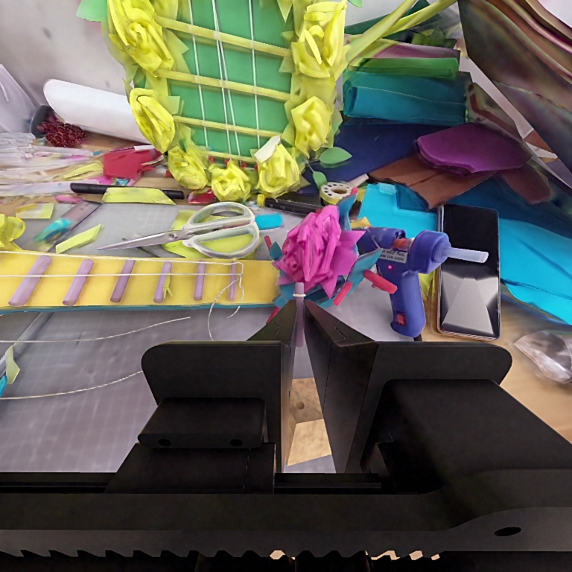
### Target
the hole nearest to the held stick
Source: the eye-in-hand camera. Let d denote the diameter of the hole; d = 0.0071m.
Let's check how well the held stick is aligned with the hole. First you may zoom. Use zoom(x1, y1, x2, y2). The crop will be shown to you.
zoom(190, 270, 350, 430)
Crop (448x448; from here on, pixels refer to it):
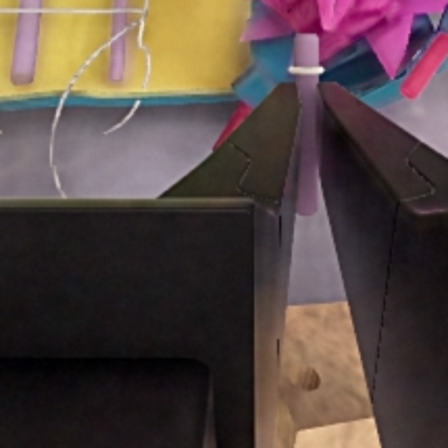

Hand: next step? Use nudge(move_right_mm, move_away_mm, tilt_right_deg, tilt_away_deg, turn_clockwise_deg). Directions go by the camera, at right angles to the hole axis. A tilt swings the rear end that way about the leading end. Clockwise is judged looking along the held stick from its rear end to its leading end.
nudge(7.3, -4.7, 11, -4, 0)
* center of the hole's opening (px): (304, 377)
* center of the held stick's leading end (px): (305, 212)
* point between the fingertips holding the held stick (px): (302, 104)
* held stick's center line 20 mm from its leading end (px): (305, 123)
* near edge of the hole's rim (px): (302, 389)
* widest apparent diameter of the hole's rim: 34 px
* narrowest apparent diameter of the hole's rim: 24 px
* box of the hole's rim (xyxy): [288, 363, 320, 391]
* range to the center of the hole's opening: 13.1 cm
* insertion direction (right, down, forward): [-0.18, 0.97, 0.13]
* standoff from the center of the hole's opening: 34.8 mm
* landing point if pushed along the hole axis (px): (276, 351)
